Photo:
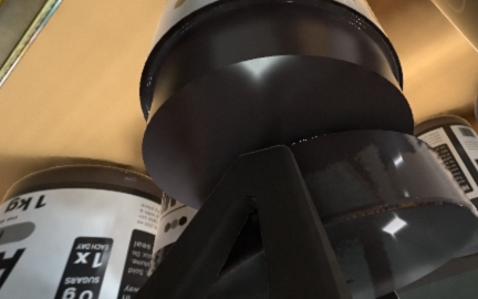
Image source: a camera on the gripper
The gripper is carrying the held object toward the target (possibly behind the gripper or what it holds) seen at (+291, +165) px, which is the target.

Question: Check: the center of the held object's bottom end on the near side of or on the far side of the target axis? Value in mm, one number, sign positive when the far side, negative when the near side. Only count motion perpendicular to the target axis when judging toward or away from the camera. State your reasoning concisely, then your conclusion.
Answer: Leading end at [329, 215], target at [291, 165]
Gap along the axis ≈ 9.6 mm
Pushed straight on, it lands at [325, 194]
Its miss has a component of 34.4 px to the far side
Scale that way ≈ 1.35 px/mm
Offset = 34.4 / 1.35 = 25.5 mm
Final answer: 25.5
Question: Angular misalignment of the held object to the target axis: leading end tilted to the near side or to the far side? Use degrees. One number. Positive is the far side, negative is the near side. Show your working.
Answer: Leading end at [329, 215]
20 mm back along its center line: [345, 267]
If it were straight, that would be at [341, 269]
The difference has a component of 1.1 px to the near side
At about 0.69 px/mm, that's 1.1 / 0.69 = 1.6 mm
Its rear end leans asin(1.6 / 20) = 5° that way, so its leading end points to the far side
Final answer: 5
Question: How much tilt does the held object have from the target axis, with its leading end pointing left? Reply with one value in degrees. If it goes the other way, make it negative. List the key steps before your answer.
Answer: Leading end at [329, 215]
20 mm back along its center line: [345, 267]
If it were straight, that would be at [341, 269]
The difference has a component of 3.7 px right
At about 2.9 px/mm, that's 3.7 / 2.9 = 1.3 mm
Its rear end leans asin(1.3 / 20) = 4° that way, so its leading end points left
Final answer: 4
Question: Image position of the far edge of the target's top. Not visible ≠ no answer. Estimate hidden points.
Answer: [305, 215]
